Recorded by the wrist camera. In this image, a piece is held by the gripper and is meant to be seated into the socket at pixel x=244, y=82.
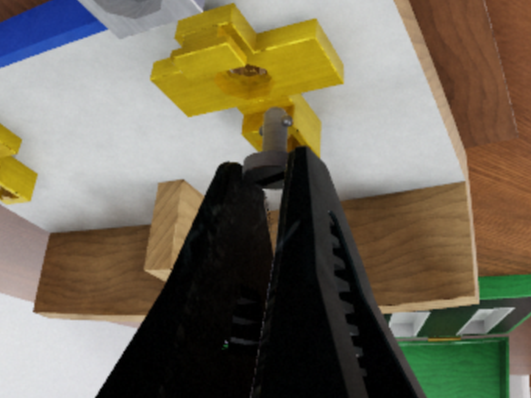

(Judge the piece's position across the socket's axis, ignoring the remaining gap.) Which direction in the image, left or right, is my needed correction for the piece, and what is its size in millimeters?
Left, 9 mm

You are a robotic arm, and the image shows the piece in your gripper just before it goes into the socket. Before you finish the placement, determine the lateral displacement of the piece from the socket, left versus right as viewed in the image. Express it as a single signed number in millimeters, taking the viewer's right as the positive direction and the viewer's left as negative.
+9 mm

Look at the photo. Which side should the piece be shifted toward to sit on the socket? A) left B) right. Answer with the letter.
A

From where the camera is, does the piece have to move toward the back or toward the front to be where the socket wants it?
back

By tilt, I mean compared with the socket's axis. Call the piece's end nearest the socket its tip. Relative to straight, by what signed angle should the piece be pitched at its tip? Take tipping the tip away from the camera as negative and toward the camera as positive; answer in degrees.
-4°
